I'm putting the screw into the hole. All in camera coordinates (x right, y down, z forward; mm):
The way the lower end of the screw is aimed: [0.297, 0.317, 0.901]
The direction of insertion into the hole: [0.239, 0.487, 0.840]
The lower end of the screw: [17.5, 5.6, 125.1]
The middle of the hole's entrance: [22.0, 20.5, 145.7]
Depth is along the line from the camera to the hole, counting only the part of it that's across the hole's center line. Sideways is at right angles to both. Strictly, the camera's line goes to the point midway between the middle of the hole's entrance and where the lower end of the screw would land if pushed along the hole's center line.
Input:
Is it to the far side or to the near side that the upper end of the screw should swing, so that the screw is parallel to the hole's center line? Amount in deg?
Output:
9° to the far side

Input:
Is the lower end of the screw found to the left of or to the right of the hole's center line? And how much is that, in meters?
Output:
0.0020 m right

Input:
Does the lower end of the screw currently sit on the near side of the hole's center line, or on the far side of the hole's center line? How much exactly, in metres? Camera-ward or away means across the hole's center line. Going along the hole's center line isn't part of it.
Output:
0.0023 m to the far side

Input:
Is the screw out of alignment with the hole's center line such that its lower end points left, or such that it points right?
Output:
Right
